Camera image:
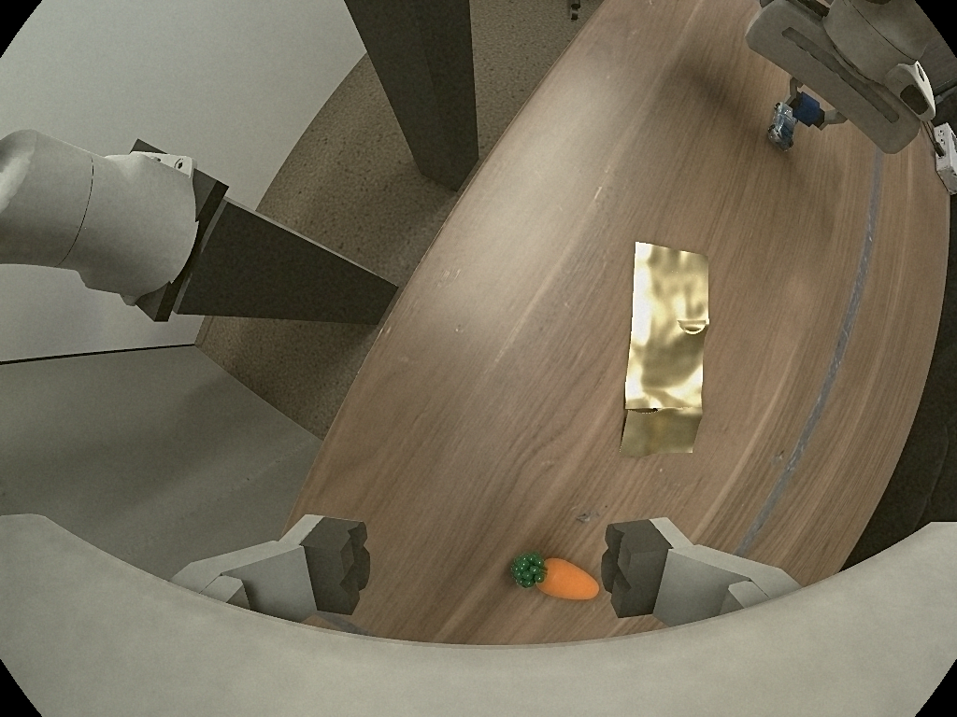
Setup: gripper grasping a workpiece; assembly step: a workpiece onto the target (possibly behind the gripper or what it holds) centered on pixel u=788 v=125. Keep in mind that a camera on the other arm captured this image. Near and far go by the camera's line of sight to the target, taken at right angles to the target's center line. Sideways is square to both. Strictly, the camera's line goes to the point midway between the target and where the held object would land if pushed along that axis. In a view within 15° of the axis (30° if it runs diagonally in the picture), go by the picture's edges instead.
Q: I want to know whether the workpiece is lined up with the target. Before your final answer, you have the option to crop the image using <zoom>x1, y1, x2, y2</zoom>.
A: <zoom>750, 60, 850, 160</zoom>
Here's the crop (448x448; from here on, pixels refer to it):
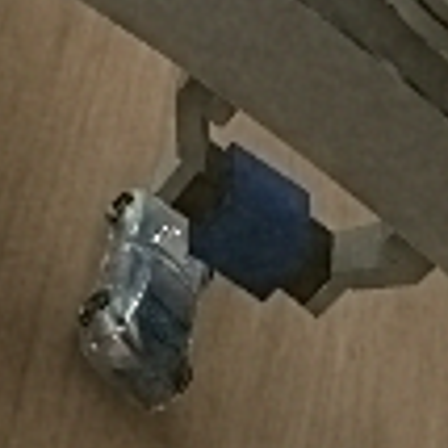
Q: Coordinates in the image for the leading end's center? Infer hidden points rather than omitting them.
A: (226, 247)
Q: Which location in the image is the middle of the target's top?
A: (172, 295)
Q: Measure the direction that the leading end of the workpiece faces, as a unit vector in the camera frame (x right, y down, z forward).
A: [0.15, 0.04, 0.99]
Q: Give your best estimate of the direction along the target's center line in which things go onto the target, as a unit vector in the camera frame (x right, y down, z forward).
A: [0.02, -0.06, 1.00]
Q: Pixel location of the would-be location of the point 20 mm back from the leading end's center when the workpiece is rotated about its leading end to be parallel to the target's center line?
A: (272, 215)
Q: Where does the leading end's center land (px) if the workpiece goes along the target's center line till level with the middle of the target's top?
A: (168, 286)
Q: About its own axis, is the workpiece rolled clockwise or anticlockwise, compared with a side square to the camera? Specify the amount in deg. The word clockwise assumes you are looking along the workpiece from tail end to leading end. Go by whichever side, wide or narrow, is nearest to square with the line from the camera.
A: Anticlockwise, 24°
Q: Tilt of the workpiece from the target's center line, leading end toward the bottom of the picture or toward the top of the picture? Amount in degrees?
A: Down, 9°
